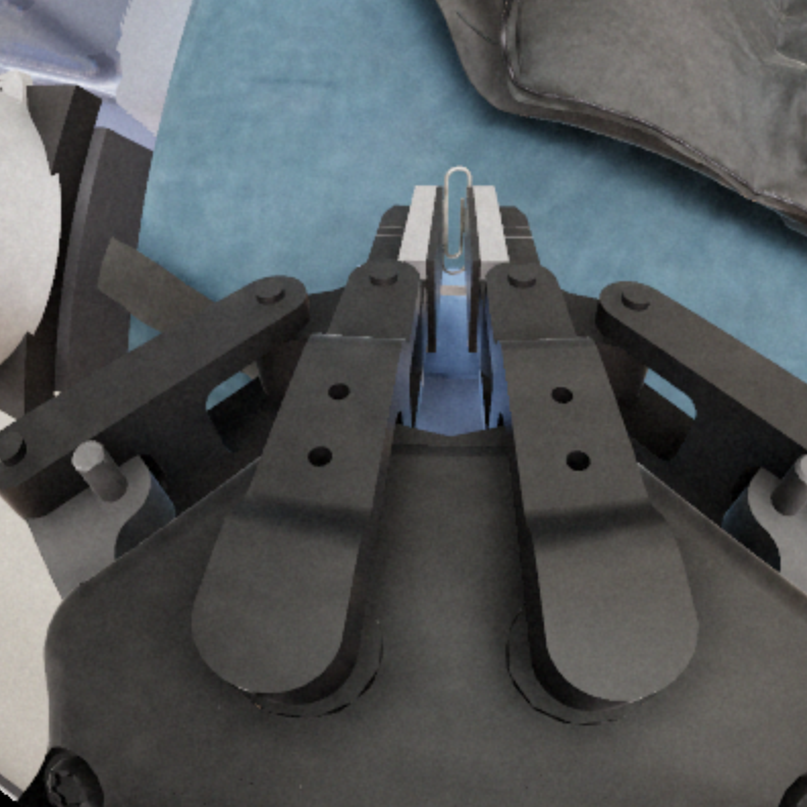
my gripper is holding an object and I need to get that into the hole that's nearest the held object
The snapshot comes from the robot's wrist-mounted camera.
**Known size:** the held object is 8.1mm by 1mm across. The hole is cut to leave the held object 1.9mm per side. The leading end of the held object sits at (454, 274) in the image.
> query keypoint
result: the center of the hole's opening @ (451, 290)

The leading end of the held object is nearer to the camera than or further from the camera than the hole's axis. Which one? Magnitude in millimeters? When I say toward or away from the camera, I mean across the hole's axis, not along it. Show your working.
Leading end at (454, 274), hole at (451, 290)
Gap along the axis ≈ 9.9 mm
Pushed straight in, it lands at (453, 305)
Its miss has a component of 15.1 px nearer to the camera
Scale that way ≈ 1.91 px/mm
Offset = 15.1 / 1.91 = 7.9 mm
So: nearer, 7.9 mm
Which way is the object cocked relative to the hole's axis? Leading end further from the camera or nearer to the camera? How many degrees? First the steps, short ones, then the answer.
If it were straight, the object would be seen about 60° from end-on
It's seen about 61° from end-on
Its tail end leans 61 - 60 = 1° further from the camera, so its leading end points nearer to the camera
So: nearer, 1°
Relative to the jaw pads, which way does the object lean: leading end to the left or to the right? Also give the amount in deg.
0°
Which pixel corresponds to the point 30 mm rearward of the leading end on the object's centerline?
(456, 166)
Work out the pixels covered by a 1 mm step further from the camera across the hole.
1.8
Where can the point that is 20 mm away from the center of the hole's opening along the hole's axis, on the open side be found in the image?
(453, 228)
